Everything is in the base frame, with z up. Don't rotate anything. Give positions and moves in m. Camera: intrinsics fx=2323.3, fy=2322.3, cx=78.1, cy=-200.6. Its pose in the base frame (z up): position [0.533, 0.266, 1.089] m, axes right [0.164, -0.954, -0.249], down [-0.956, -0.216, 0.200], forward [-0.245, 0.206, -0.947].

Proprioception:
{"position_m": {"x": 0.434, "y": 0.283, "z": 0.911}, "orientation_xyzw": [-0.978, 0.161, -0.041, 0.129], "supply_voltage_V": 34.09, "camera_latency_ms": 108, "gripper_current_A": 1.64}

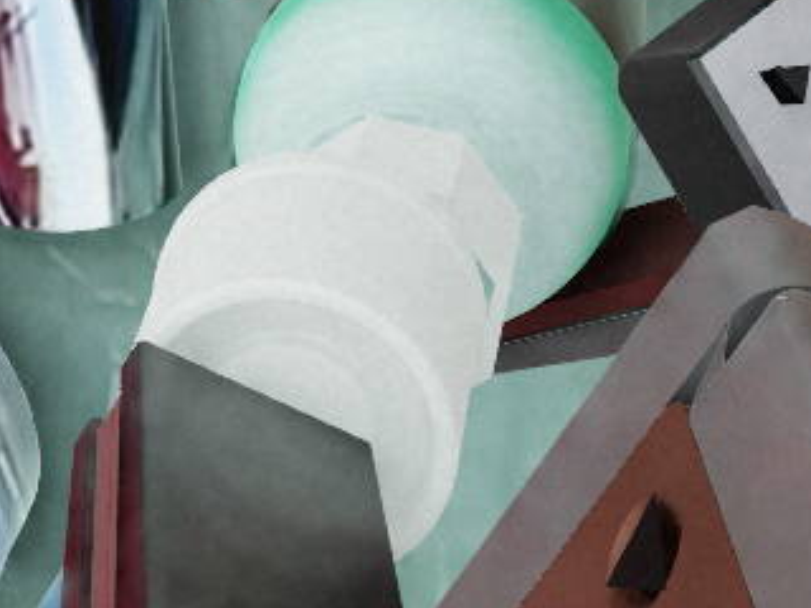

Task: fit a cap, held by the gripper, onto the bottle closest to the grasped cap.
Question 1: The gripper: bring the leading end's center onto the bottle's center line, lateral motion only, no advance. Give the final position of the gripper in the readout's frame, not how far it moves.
{"x": 0.434, "y": 0.278, "z": 0.911}

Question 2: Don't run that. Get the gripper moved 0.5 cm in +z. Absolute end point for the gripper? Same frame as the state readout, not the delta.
{"x": 0.434, "y": 0.283, "z": 0.916}
